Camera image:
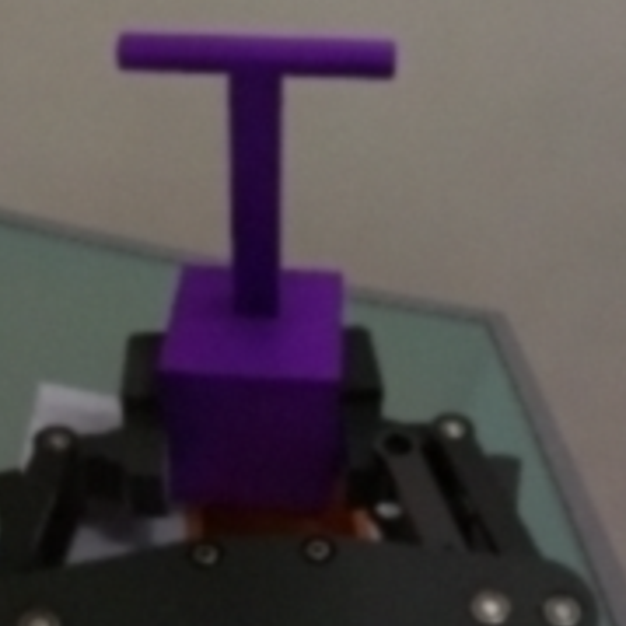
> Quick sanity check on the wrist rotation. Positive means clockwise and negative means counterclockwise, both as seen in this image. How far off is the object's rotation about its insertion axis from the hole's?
7°
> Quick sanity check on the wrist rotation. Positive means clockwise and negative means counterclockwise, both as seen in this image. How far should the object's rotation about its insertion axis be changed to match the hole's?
-7°
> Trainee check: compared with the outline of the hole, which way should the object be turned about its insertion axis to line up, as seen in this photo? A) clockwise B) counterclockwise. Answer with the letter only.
B
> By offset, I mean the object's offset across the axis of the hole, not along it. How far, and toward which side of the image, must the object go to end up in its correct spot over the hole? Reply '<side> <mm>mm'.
right 7.7mm
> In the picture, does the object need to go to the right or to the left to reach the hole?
It needs to go to the right.
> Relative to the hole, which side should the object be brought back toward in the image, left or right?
Right
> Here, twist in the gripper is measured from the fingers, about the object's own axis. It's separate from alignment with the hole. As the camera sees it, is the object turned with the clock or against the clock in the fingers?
with
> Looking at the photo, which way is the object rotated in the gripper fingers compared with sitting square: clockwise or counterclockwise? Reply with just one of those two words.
clockwise
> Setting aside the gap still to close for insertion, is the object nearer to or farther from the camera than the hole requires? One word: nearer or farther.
farther
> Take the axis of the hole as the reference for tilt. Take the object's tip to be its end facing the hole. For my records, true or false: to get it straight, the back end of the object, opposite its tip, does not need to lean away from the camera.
False
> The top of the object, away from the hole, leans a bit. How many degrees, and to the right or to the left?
13° to the left
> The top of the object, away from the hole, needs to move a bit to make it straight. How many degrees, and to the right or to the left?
13° to the right
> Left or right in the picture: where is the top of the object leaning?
Left
